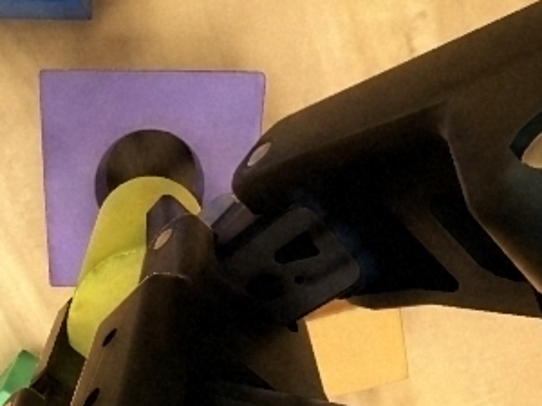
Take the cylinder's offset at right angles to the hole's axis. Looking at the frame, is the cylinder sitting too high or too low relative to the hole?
Too low
